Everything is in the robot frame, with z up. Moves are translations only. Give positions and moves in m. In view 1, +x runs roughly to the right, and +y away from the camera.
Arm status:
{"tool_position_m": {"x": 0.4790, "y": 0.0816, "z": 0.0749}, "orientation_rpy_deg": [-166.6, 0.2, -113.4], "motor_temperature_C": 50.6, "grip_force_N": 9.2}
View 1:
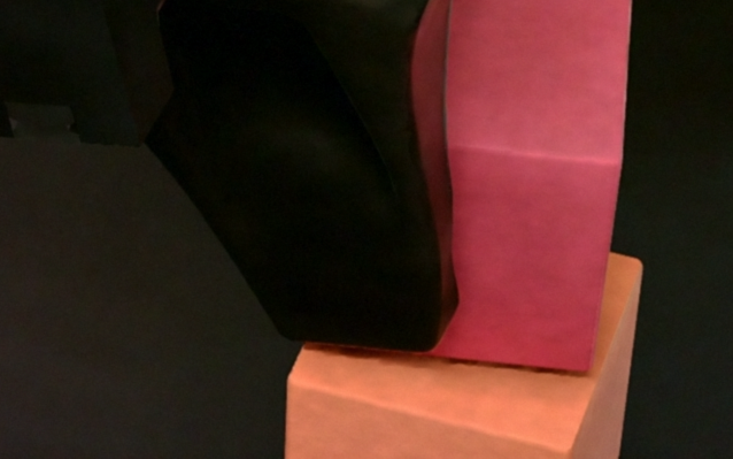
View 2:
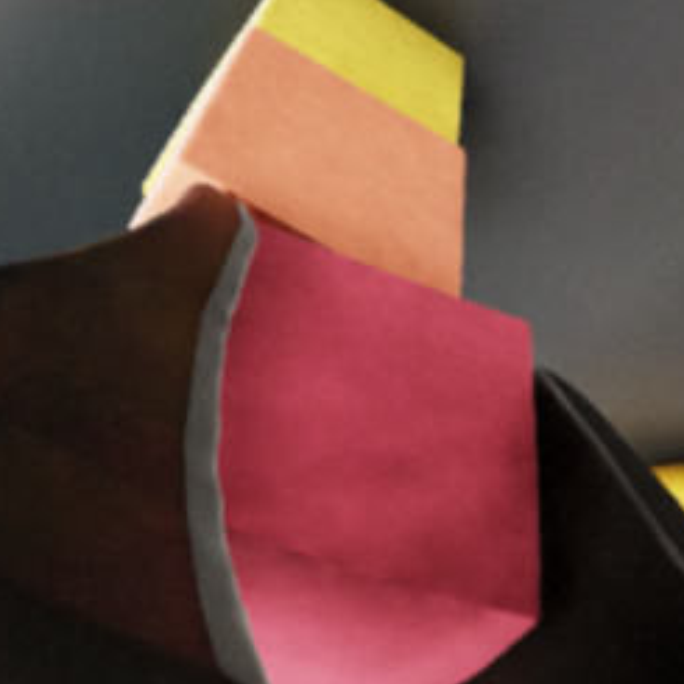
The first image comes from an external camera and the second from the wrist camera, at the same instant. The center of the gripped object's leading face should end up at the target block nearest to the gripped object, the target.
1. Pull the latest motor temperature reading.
50.6 C
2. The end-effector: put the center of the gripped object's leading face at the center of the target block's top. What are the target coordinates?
{"x": 0.4791, "y": 0.0733, "z": 0.0724}
